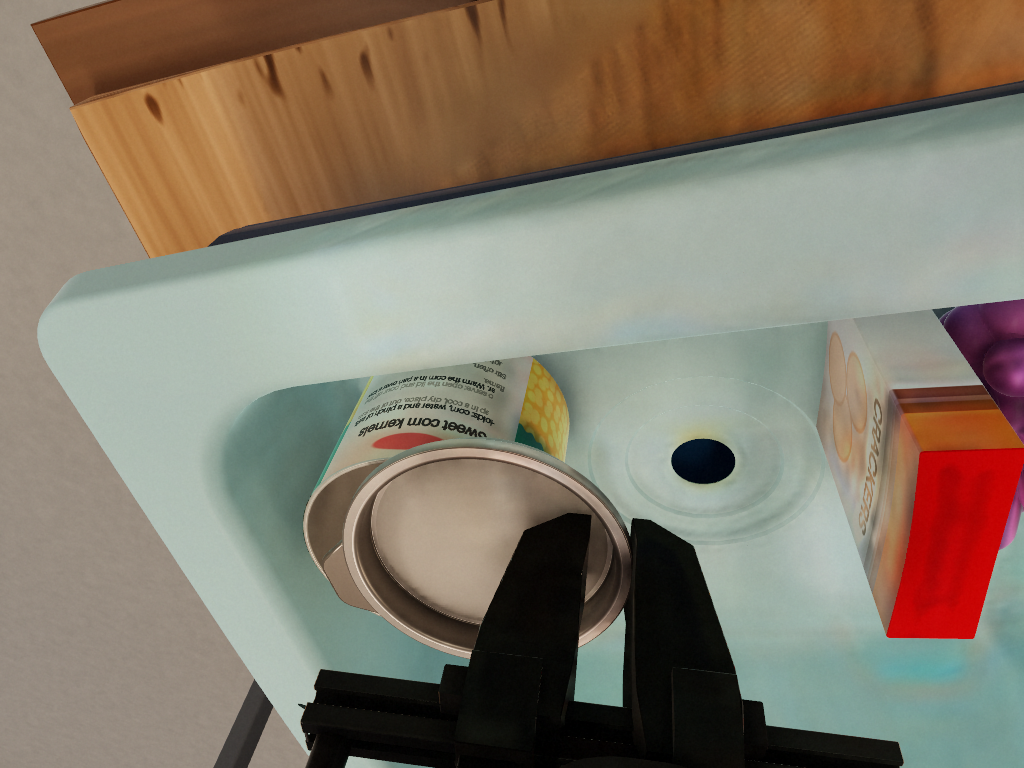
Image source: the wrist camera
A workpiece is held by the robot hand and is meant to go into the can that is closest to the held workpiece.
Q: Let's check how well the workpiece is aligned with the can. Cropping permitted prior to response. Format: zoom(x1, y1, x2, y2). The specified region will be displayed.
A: zoom(120, 138, 750, 768)
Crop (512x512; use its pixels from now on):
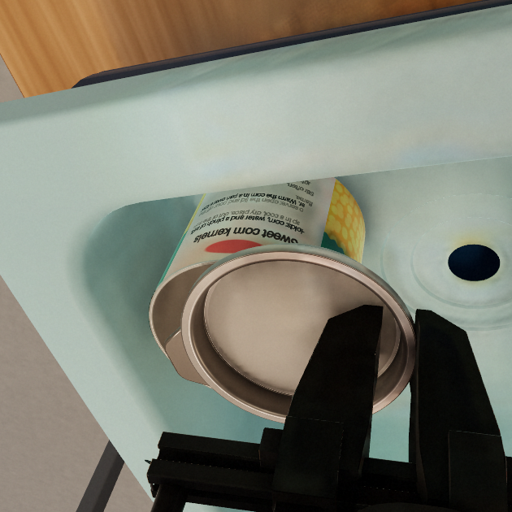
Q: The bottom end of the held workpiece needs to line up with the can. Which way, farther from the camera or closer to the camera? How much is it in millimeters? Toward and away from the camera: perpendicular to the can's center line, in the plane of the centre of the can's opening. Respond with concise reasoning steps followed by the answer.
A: Leading end at (301, 323), can at (247, 337)
Gap along the axis ≈ 4.8 mm
Pushed straight in, it lands at (304, 311)
Its miss has a component of 40.3 px closer to the camera
Scale that way ≈ 2.36 px/mm
Offset = 40.3 / 2.36 = 17.1 mm
=> 17.1 mm farther
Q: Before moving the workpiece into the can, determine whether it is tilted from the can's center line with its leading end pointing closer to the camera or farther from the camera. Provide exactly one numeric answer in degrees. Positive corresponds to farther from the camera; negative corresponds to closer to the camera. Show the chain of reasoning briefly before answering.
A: Leading end at (301, 323)
10 mm back along its center line: (295, 350)
If it were straight, that would be at (295, 352)
The difference has a component of 2.0 px closer to the camera
At about 2.53 px/mm, that's 2.0 / 2.53 = 0.8 mm
Its tail end leans asin(0.8 / 10) = 5° that way, so its leading end points farther from the camera
=> 5
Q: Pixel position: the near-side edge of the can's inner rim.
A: (263, 268)
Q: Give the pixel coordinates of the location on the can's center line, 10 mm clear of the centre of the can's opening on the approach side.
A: (239, 364)
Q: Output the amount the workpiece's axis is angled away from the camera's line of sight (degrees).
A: 44
